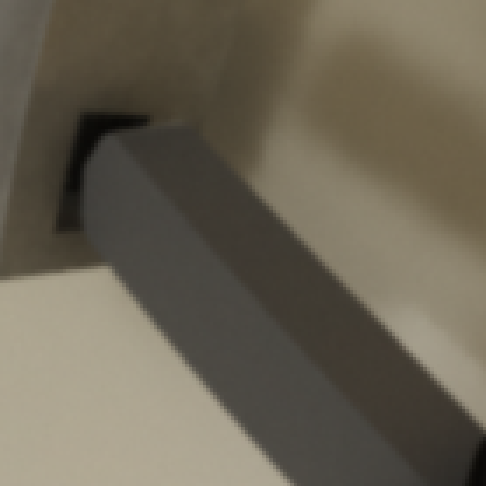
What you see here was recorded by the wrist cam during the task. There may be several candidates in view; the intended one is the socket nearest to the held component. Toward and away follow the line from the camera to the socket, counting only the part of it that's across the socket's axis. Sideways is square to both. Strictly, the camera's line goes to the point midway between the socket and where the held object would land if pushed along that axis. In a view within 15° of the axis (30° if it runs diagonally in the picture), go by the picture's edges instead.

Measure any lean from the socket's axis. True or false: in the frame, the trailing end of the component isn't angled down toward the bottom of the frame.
False
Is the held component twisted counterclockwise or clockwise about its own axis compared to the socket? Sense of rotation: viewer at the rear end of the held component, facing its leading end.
Counterclockwise
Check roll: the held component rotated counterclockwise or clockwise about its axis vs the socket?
Counterclockwise
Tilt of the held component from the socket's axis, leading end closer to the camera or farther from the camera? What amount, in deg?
Closer, 9 degrees
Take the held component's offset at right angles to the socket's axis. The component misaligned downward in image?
No
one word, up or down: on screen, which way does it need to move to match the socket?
down
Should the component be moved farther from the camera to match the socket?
Yes
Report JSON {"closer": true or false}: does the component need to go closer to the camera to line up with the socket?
{"closer": false}
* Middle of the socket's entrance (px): (101, 173)
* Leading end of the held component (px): (119, 161)
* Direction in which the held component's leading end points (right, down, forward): [-0.68, -0.67, 0.30]
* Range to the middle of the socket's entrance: 10.0 cm
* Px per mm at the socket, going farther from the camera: 4.9
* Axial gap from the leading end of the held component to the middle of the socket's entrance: 4.4 mm
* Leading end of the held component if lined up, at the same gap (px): (117, 185)
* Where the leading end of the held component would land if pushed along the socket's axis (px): (103, 150)
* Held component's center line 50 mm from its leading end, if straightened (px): (405, 358)
